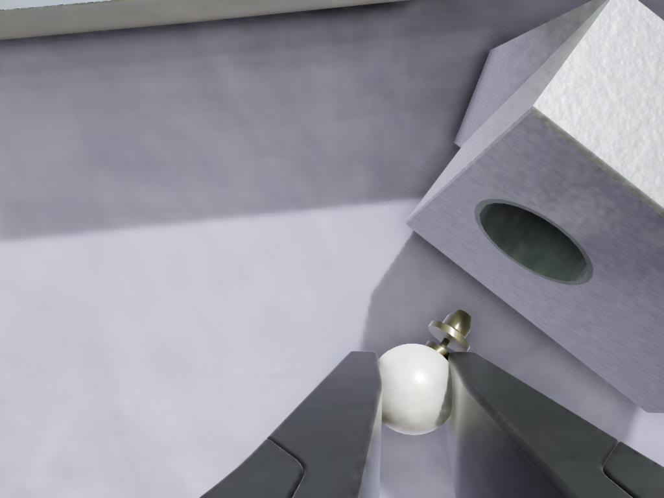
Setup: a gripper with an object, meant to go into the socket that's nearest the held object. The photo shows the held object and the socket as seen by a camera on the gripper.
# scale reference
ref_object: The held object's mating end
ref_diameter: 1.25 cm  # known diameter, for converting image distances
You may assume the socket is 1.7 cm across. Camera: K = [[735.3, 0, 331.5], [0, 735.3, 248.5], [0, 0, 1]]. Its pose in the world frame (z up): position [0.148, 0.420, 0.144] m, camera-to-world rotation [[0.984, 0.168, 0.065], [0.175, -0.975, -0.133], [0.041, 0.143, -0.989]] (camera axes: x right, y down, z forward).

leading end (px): (465, 313)
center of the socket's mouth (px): (531, 243)
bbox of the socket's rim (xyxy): [480, 203, 587, 281]
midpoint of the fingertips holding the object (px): (402, 385)
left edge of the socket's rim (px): (480, 210)
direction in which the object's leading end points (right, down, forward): [0.60, -0.76, 0.27]
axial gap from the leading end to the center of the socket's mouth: 11.2 mm
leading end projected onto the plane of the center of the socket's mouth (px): (505, 256)
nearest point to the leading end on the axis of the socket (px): (489, 304)
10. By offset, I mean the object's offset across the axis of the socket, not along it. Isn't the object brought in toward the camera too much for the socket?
No
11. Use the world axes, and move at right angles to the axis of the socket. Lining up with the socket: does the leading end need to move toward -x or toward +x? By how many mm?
+x, 0.6 mm
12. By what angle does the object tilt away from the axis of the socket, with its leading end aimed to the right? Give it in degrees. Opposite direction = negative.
0
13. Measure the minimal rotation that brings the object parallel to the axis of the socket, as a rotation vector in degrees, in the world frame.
[0, 0, 0]
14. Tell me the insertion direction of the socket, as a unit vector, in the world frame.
[0.47, 0.81, -0.34]
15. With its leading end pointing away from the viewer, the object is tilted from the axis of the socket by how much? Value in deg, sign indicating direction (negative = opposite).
+1
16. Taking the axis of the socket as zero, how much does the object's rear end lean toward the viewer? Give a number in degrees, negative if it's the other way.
+1
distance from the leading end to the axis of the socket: 9.7 mm
